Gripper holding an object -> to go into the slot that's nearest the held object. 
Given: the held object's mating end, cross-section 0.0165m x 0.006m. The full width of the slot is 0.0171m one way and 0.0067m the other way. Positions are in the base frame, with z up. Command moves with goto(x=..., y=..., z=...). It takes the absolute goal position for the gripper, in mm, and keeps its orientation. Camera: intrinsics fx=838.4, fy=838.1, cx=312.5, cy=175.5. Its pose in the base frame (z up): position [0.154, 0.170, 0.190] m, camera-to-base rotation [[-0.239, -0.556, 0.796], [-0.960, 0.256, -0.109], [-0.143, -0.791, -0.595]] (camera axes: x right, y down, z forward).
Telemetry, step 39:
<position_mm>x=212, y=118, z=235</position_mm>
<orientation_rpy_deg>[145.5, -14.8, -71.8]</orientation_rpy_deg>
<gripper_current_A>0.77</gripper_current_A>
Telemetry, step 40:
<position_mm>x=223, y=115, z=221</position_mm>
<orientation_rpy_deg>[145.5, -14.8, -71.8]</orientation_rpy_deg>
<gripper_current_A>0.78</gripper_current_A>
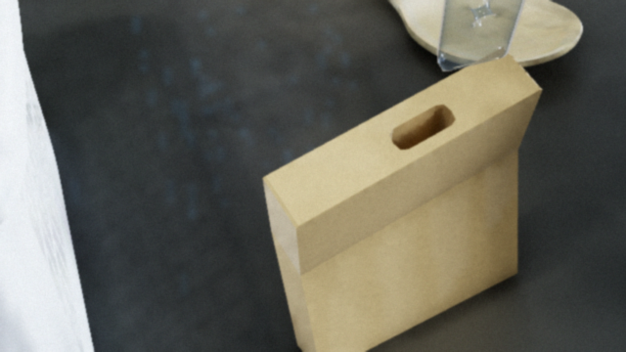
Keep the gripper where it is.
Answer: goto(x=223, y=115, z=221)
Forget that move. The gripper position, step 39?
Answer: x=212, y=118, z=235
